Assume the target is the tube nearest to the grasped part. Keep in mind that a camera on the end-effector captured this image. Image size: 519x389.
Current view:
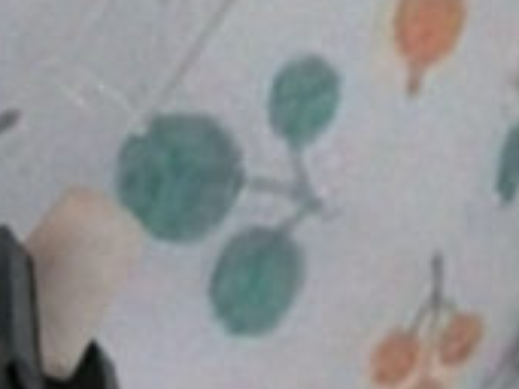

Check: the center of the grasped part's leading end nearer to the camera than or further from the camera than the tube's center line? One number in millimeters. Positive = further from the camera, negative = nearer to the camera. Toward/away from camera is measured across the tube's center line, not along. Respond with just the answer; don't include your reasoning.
9.5
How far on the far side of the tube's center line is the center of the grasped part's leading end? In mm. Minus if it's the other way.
9.5
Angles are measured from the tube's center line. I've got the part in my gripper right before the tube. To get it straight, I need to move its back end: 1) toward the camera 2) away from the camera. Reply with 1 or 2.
2
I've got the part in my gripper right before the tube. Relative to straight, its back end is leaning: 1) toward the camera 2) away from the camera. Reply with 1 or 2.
1
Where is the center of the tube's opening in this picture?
(92, 100)
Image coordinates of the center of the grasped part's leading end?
(105, 215)
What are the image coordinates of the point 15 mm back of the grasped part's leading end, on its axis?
(57, 286)
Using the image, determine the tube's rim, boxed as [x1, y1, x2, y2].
[47, 66, 138, 132]
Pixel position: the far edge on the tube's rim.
(88, 110)
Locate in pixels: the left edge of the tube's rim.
(47, 69)
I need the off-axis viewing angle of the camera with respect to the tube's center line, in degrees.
78
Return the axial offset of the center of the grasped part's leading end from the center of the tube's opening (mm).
12.7
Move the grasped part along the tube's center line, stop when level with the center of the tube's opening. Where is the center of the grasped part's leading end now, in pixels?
(148, 152)
